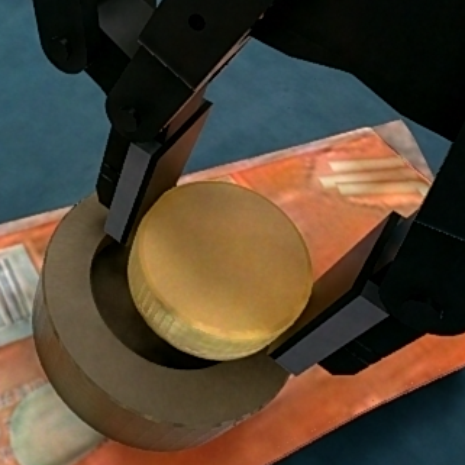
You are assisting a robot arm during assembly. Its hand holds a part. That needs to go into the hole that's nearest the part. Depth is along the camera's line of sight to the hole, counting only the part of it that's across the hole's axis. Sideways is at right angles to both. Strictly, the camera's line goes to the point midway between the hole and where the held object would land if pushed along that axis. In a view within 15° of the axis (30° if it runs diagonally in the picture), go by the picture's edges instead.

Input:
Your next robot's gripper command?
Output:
Swing the part's upper end 2° right and 9° farther from the camera, pivoting on its lower end. Move the part 5.9 mm left and 6.1 mm closer to the camera. Then guide it straight in.
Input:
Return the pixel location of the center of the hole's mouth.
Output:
(170, 285)
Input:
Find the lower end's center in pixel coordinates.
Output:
(206, 278)
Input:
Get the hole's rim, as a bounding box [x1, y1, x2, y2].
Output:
[90, 215, 252, 370]
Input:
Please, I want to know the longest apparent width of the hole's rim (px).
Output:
174 px
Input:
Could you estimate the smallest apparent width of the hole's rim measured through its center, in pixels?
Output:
140 px
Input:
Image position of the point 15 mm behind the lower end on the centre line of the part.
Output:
(222, 255)
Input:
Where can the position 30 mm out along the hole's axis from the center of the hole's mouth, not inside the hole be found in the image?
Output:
(212, 224)
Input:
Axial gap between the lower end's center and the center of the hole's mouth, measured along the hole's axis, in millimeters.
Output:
3.2 mm
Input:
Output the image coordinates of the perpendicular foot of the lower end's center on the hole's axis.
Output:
(174, 280)
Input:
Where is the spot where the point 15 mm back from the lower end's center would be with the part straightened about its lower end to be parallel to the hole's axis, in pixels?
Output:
(229, 249)
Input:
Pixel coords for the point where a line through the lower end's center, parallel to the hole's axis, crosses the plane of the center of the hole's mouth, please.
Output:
(202, 284)
